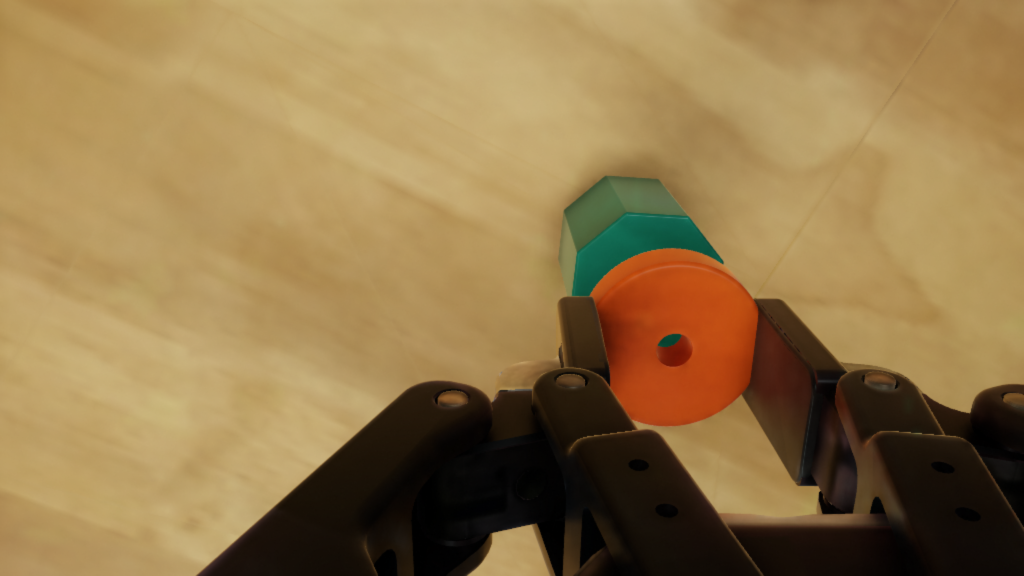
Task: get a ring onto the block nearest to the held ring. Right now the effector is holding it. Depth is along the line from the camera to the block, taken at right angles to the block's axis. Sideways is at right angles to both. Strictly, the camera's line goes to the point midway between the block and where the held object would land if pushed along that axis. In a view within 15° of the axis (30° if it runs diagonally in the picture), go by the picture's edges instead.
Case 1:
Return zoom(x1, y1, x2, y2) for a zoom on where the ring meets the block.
zoom(540, 140, 860, 460)
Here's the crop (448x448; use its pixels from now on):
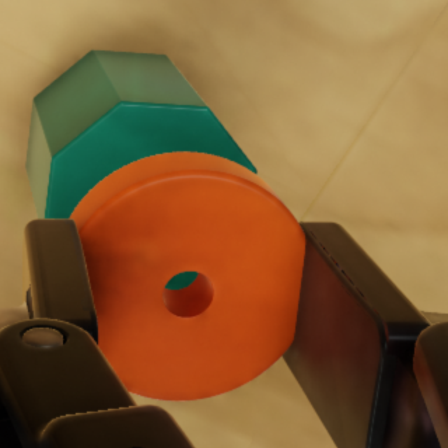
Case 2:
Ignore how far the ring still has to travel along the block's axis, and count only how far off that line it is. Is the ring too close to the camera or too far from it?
Too close
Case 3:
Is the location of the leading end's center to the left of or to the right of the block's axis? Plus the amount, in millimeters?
0.6 mm left
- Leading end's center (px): (174, 264)
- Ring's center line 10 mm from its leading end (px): (187, 292)
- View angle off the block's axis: 24.5°
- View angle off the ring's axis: 25.9°
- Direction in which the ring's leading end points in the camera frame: [-0.01, -0.35, 0.94]
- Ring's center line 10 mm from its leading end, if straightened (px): (189, 294)
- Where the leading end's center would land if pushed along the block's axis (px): (139, 192)
